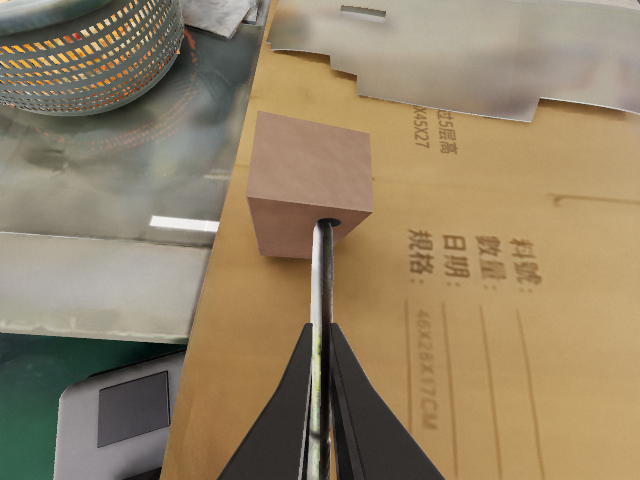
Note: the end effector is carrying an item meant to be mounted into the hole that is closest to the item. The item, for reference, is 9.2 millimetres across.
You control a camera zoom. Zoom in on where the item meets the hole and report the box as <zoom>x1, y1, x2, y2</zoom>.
<zoom>270, 170, 390, 290</zoom>
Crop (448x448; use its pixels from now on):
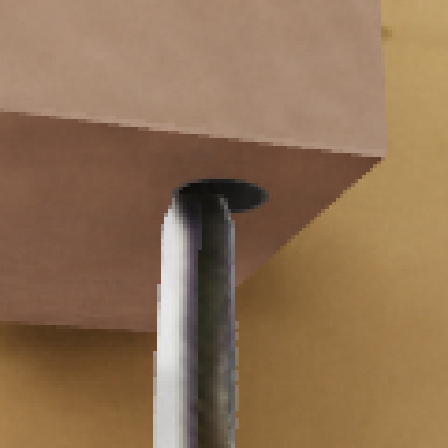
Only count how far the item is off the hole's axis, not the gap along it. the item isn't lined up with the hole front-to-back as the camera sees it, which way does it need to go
back, away from the camera
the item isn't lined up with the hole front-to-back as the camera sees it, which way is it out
forward, toward the camera
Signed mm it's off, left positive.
2.5 mm
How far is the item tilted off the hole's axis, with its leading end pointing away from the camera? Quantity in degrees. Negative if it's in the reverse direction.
-11
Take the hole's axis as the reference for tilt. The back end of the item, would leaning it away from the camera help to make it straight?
No
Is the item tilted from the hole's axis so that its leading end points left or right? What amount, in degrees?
0 degrees
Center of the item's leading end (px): (199, 193)
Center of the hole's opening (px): (220, 197)
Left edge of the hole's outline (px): (175, 196)
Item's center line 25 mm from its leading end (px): (195, 408)
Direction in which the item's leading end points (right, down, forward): [0.02, -0.99, 0.10]
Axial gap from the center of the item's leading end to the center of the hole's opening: 0.13 cm
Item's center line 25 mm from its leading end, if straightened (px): (194, 407)
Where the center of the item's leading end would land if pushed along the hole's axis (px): (199, 183)
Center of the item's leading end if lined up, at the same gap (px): (219, 207)
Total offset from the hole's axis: 0.51 cm
